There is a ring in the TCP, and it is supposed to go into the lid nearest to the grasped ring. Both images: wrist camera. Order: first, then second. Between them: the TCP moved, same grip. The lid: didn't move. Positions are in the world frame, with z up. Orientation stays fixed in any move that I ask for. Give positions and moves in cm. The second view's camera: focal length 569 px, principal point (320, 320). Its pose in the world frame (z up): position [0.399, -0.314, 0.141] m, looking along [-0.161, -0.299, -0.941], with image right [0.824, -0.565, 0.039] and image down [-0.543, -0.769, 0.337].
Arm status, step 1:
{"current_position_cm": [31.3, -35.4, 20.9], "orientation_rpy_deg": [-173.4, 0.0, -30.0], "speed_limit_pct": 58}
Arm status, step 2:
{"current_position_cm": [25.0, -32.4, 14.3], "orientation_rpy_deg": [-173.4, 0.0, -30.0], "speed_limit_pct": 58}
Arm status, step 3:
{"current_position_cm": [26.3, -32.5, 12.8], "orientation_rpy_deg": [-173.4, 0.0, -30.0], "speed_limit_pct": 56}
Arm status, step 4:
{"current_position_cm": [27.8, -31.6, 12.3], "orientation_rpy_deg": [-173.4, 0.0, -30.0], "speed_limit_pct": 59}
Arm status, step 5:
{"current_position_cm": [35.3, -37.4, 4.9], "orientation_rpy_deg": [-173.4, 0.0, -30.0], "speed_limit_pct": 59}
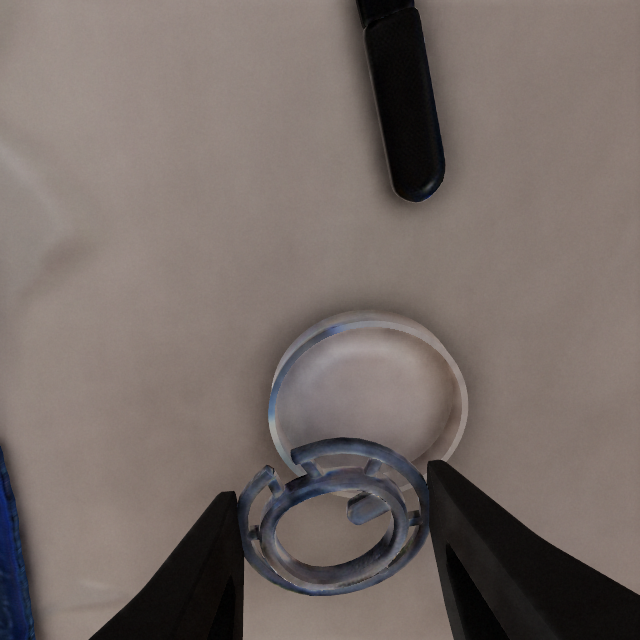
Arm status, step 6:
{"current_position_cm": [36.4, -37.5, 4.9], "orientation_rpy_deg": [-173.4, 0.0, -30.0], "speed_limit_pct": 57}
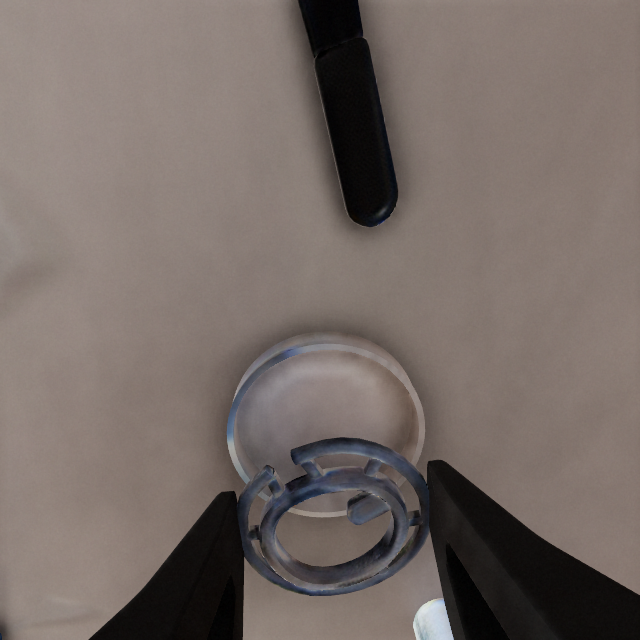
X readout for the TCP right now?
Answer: 36.4 cm
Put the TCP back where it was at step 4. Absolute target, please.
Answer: [27.8, -31.6, 12.3]
